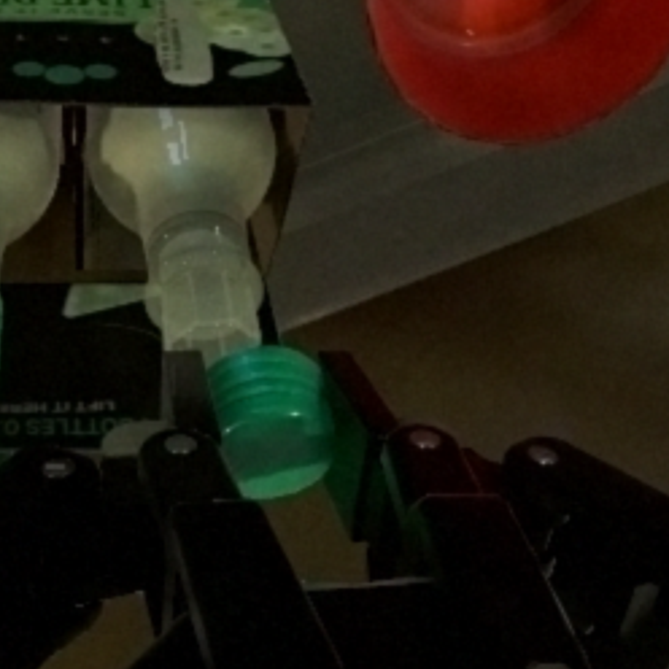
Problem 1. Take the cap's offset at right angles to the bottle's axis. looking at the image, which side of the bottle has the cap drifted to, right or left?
right
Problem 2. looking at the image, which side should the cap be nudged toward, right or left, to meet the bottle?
left
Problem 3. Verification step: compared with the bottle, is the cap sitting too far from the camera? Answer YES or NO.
YES
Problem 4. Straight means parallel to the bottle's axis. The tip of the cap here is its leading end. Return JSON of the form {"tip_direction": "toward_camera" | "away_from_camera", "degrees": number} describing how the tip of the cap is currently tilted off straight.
{"tip_direction": "away_from_camera", "degrees": 5}
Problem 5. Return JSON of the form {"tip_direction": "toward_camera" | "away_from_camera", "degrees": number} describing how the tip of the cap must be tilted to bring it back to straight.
{"tip_direction": "toward_camera", "degrees": 5}
